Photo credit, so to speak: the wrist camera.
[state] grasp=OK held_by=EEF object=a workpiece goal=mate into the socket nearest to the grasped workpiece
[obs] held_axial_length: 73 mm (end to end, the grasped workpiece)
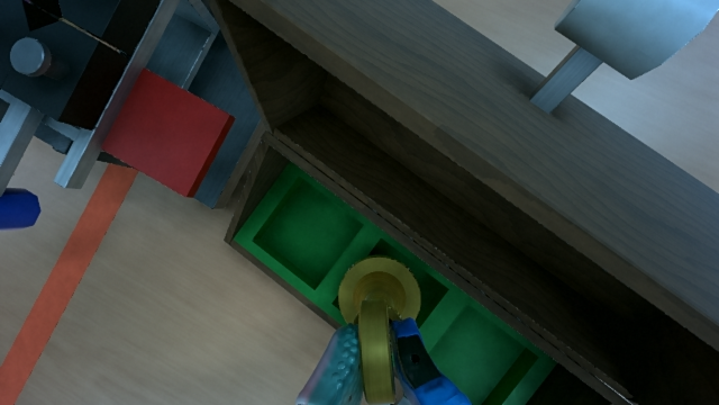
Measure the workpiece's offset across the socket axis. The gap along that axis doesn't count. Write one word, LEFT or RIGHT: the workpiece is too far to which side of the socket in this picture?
LEFT

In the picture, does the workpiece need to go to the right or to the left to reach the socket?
It needs to go to the right.

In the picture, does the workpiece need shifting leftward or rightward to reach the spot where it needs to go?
It needs shifting rightward.

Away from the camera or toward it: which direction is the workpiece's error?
Toward the camera.
